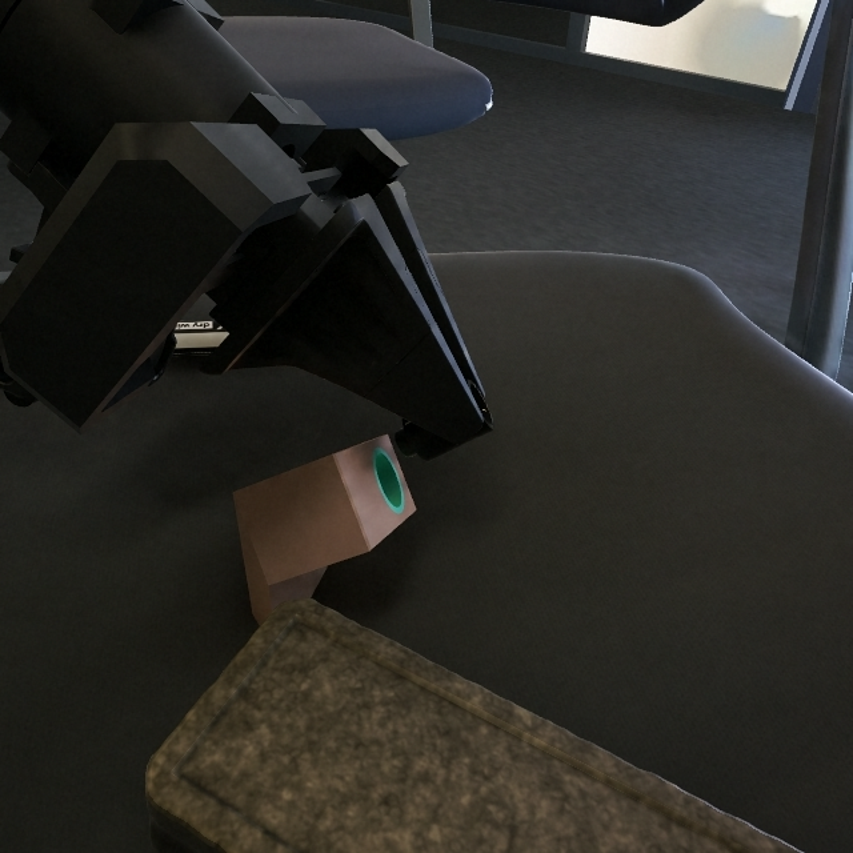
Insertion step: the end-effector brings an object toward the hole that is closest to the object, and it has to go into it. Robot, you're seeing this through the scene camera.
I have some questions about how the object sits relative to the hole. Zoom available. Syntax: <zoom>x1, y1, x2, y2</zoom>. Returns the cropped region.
<zoom>320, 370, 510, 560</zoom>
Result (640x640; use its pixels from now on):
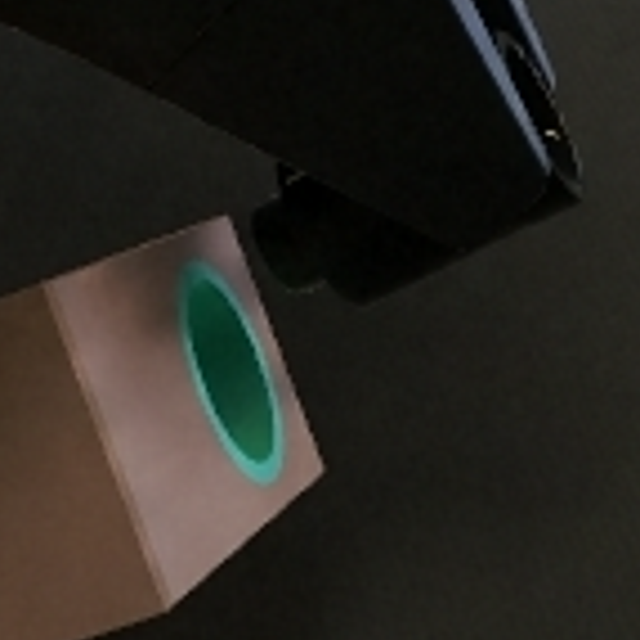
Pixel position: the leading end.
x=274, y=251
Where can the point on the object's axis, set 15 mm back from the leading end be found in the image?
x=408, y=182
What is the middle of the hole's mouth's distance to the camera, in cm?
22.9 cm
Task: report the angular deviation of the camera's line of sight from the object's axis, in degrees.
73
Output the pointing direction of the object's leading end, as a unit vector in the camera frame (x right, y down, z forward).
[-0.86, 0.44, 0.26]
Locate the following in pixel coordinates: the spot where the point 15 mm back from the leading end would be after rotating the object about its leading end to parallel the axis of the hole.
x=416, y=198
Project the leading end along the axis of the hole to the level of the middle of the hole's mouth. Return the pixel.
x=211, y=275
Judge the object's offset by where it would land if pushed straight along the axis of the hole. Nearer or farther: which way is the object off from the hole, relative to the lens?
Farther
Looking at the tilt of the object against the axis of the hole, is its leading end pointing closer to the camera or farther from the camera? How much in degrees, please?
1° farther
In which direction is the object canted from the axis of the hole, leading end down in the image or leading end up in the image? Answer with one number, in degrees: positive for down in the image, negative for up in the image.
6
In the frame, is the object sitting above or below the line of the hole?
Above
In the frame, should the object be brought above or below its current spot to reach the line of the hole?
Below
